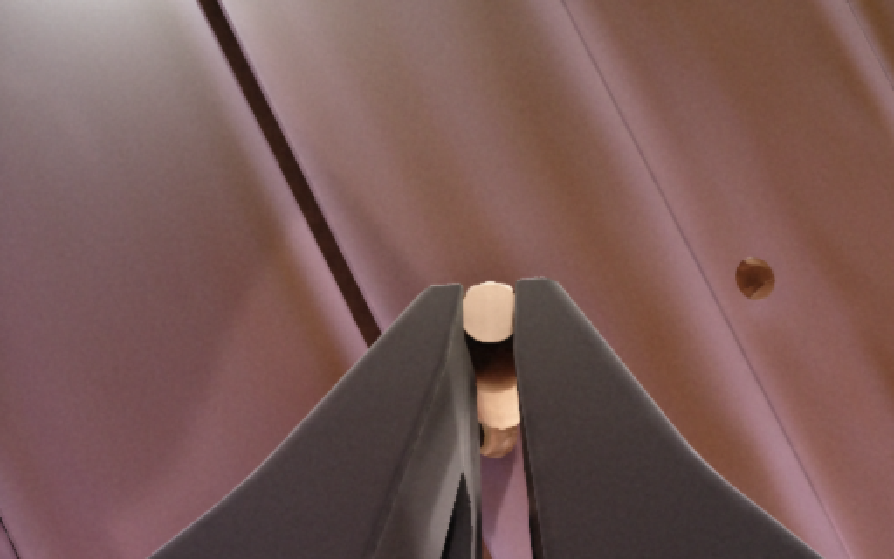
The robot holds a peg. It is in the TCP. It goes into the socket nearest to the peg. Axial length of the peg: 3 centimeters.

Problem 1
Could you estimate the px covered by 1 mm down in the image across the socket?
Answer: 9.2
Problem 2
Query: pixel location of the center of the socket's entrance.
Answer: (494, 432)
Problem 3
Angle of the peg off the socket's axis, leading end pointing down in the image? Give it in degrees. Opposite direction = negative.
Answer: +13
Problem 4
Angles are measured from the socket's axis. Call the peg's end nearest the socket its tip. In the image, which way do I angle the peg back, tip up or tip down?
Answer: Tip up
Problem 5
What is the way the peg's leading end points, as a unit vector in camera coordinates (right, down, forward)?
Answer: [0.08, 0.35, 0.93]
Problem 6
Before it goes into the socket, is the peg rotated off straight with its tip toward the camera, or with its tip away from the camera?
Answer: It's rotated with its tip away from the camera.
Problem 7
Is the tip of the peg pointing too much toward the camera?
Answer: No
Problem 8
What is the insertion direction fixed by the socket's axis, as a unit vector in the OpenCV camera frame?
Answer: [-0.26, 0.18, 0.95]
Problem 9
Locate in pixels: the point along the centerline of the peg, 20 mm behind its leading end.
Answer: (495, 350)
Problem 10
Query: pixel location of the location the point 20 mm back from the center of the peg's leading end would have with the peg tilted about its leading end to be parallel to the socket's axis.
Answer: (574, 390)
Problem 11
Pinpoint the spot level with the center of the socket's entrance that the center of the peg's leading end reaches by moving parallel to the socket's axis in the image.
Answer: (486, 407)
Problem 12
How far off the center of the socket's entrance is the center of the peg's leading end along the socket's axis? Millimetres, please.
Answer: 5 mm
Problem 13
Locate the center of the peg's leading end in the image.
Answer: (501, 404)
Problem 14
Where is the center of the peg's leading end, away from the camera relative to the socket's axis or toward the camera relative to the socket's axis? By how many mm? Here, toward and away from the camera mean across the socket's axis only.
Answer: 0 mm
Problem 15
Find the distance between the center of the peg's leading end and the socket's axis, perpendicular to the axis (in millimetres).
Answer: 3 mm
